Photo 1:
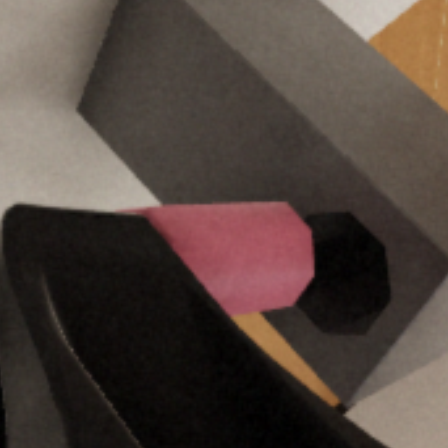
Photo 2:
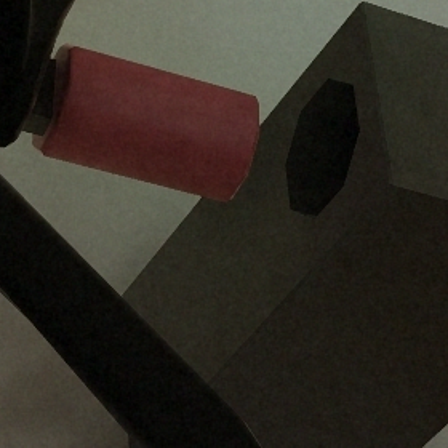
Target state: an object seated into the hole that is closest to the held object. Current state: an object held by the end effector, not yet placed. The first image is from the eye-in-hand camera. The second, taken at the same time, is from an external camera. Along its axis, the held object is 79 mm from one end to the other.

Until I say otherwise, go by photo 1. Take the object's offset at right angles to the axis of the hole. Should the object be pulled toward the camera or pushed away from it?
pulled
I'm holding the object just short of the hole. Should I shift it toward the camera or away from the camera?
I should shift it toward the camera.
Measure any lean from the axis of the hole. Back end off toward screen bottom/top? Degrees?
Toward screen top, 7°
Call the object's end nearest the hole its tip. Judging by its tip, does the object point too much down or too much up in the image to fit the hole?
down
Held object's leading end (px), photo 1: (276, 254)
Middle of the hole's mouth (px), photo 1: (335, 274)
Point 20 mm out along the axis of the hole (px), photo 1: (270, 296)
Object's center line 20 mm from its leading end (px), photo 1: (199, 262)
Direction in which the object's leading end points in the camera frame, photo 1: [0.66, -0.11, 0.74]
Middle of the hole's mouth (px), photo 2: (321, 147)
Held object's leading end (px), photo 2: (239, 148)
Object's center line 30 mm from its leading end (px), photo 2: (76, 105)
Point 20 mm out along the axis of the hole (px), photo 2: (219, 119)
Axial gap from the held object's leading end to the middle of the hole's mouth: 12.0 mm
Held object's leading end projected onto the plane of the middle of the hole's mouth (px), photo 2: (299, 164)
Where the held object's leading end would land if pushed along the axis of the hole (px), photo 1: (315, 242)
